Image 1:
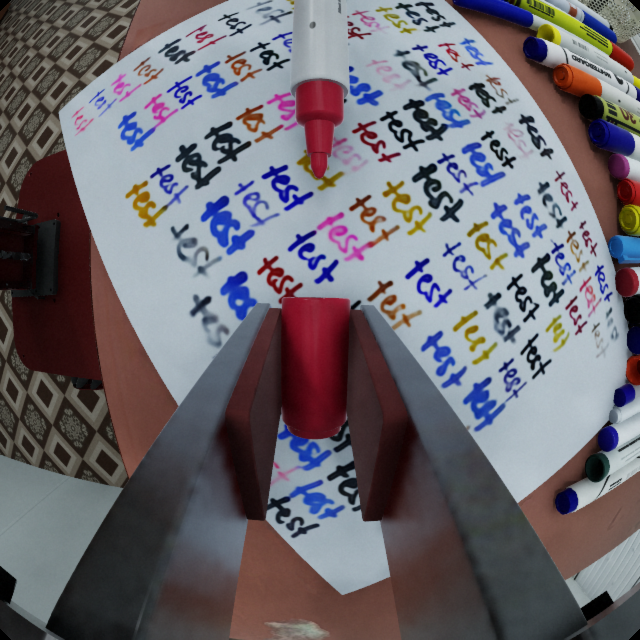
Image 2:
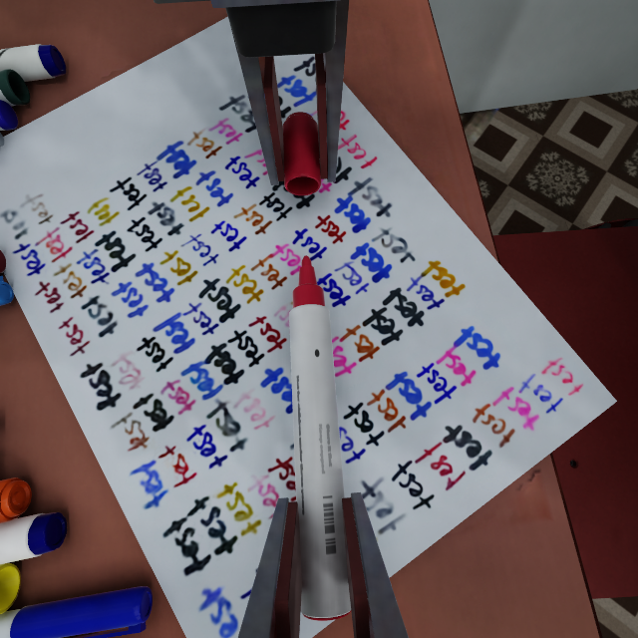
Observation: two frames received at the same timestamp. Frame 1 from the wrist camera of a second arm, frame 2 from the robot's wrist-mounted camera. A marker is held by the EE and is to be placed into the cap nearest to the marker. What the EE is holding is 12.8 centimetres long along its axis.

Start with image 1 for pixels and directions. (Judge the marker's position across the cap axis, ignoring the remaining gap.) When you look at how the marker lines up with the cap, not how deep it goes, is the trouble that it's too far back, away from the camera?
Yes
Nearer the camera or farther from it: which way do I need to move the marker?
Nearer the camera.
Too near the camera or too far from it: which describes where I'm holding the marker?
Too far from it.
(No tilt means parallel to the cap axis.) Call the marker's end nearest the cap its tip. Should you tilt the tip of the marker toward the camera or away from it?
toward
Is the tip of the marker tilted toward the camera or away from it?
away
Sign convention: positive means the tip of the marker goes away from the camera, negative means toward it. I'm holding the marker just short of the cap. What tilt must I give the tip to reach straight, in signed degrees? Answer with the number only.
-8
